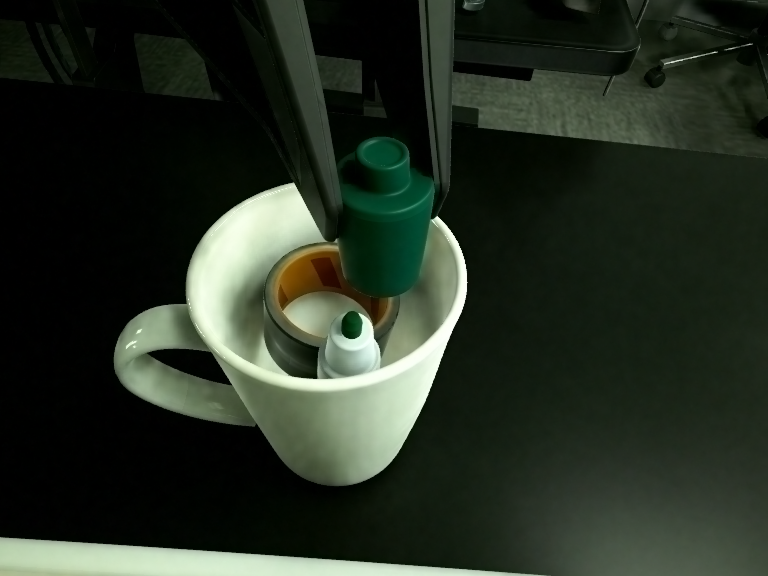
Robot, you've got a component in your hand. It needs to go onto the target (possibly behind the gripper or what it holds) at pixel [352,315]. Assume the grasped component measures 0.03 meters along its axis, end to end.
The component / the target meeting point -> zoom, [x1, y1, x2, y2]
[250, 190, 450, 390]
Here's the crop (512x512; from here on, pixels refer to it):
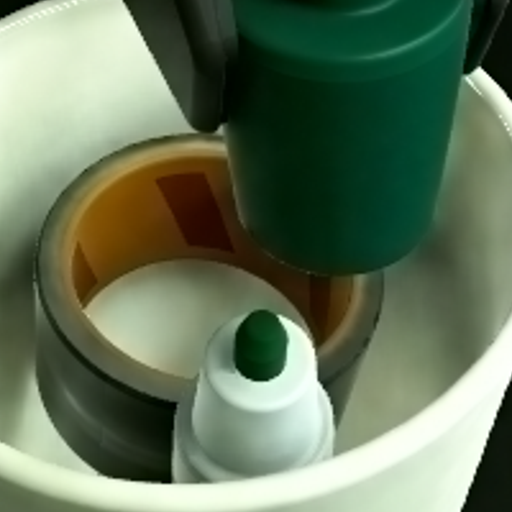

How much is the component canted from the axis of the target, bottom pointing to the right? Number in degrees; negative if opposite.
1

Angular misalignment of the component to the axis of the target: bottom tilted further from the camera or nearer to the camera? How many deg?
1° nearer

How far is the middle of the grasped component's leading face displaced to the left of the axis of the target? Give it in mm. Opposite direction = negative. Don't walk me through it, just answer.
-6
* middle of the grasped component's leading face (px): (336, 200)
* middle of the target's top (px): (261, 321)
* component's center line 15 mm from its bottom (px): (340, 68)
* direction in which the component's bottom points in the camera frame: [-0.03, 0.64, 0.77]

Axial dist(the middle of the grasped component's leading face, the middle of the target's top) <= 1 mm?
no
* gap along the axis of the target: 18 mm
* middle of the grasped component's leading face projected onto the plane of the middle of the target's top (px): (328, 323)
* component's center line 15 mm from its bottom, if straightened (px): (343, 70)
